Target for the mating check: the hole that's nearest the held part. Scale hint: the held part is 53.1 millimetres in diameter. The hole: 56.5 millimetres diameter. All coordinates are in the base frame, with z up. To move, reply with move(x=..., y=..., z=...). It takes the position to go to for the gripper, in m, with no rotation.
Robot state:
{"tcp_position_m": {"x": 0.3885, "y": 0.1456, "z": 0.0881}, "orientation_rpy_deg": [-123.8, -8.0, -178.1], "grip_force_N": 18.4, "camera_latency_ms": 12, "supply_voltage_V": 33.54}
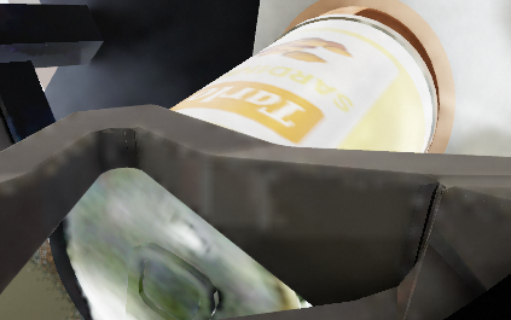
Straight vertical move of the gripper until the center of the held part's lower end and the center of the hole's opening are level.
move(x=0.3885, y=0.1456, z=0.0771)
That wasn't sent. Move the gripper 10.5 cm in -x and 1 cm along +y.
move(x=0.2835, y=0.1556, z=0.0881)
